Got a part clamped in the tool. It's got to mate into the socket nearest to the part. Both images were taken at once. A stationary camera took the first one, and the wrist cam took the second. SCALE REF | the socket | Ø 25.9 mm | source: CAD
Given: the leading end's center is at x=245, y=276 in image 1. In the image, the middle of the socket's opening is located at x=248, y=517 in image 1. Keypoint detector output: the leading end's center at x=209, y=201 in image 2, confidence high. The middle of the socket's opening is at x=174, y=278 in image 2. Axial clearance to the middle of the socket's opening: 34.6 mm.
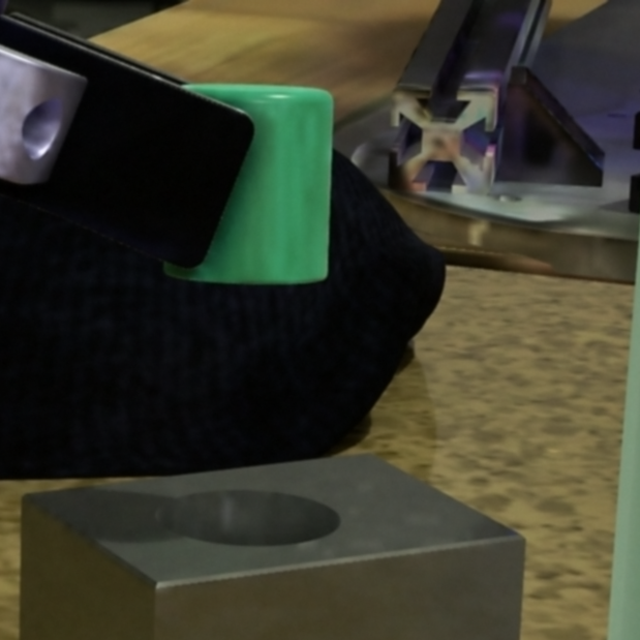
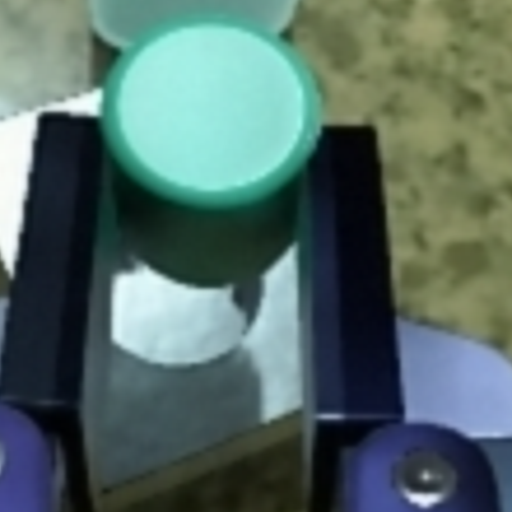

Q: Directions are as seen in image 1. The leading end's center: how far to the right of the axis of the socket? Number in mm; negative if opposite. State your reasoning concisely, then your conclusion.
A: Leading end at x=245, y=276, socket at x=248, y=517
Gap along the axis ≈ 34.6 mm
Pushed straight in, it lands at x=236, y=517
Its miss has a component of 11.4 px to the left
Scale that way ≈ 7.15 px/mm
Offset = 11.4 / 7.15 = 1.6 mm
Final answer: -1.6
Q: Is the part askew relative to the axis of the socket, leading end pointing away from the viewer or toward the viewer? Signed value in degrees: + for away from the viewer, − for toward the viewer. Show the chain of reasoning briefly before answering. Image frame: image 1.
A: Leading end at x=245, y=276
20 mm back along its center line: x=250, y=129
If it were straight, that would be at x=250, y=131
The difference has a component of 4.1 px away from the viewer
At about 1.45 px/mm, that's 4.1 / 1.45 = 2.8 mm
Its top leans asin(2.8 / 20) = 8° that way, so its leading end points toward the viewer
Final answer: -8
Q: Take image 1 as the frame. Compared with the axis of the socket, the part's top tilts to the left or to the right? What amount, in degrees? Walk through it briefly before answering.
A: Leading end at x=245, y=276
20 mm back along its center line: x=250, y=129
If it were straight, that would be at x=250, y=131
The difference has a component of 0.1 px to the left
At about 7.39 px/mm, that's 0.1 / 7.39 = 0.0 mm
Its top leans asin(0.0 / 20) = 0° that way
Final answer: 0°
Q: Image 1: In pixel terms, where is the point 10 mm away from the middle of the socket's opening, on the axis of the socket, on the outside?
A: x=250, y=448
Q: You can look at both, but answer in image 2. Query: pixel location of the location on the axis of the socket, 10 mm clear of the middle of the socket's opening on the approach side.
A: x=182, y=255
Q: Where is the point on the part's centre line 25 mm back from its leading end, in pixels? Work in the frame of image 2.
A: x=209, y=106
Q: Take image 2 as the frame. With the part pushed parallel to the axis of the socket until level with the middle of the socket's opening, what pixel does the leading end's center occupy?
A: x=174, y=288
